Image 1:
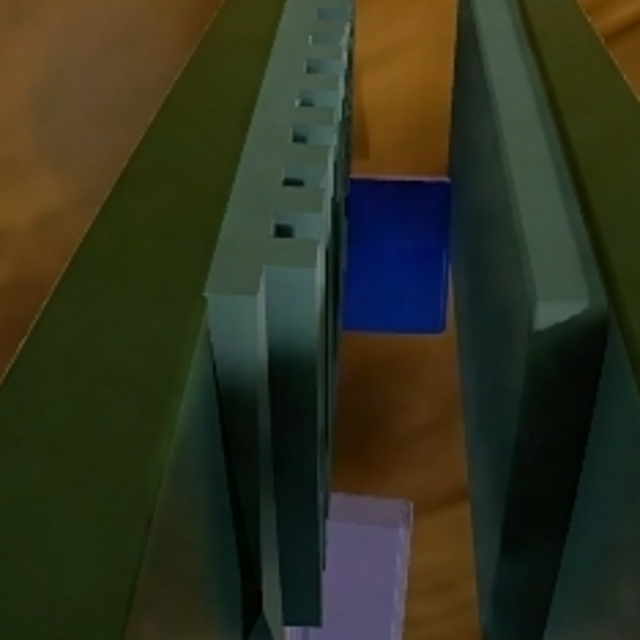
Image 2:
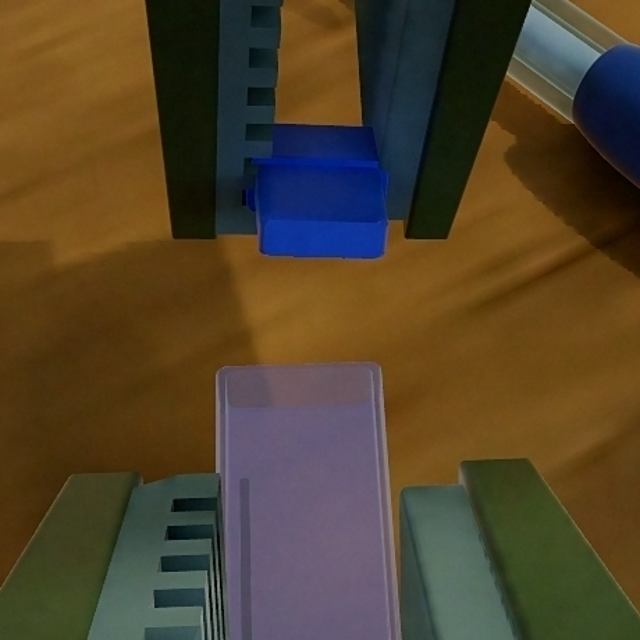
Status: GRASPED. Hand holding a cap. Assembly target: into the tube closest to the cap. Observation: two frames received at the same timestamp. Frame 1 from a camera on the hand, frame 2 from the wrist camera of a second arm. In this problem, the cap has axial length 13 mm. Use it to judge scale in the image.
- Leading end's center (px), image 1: (388, 328)
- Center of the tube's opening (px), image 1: (350, 508)
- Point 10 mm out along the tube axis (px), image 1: (355, 411)
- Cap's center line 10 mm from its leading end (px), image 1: (393, 210)
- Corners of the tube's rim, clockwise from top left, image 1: (299, 491), (407, 502), (404, 526), (292, 514)
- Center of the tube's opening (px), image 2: (299, 387)
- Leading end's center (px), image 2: (323, 239)
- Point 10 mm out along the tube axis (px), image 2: (295, 277)
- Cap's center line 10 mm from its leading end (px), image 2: (315, 168)
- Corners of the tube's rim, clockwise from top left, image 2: (224, 371), (372, 365), (372, 403), (228, 409)
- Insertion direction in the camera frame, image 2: [0.04, 0.84, -0.55]
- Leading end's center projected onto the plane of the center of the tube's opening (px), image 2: (332, 415)
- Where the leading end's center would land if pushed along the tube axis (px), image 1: (378, 493)

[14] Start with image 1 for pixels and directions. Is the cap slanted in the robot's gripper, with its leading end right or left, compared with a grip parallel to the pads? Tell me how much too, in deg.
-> 0 degrees

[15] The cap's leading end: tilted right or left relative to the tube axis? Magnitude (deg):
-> 1 degree right

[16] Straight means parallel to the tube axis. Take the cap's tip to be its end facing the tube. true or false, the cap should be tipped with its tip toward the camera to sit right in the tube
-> false

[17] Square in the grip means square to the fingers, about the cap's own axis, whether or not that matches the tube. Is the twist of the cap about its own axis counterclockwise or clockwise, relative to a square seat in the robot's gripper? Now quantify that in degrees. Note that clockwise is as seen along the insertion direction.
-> 1 degree counterclockwise

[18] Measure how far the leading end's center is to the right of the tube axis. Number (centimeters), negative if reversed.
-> 0.23

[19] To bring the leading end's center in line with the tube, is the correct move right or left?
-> Left

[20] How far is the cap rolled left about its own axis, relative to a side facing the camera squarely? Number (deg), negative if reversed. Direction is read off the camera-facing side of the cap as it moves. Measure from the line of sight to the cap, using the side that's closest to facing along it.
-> -2

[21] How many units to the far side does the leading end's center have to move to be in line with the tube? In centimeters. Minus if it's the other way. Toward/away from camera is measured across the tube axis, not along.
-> -0.27

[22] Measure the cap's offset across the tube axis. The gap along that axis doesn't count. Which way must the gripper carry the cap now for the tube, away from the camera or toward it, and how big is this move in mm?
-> Toward the camera, 2.7 mm.

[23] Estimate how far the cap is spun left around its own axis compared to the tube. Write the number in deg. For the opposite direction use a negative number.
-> -6

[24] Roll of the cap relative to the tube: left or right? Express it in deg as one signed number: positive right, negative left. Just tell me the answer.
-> 6
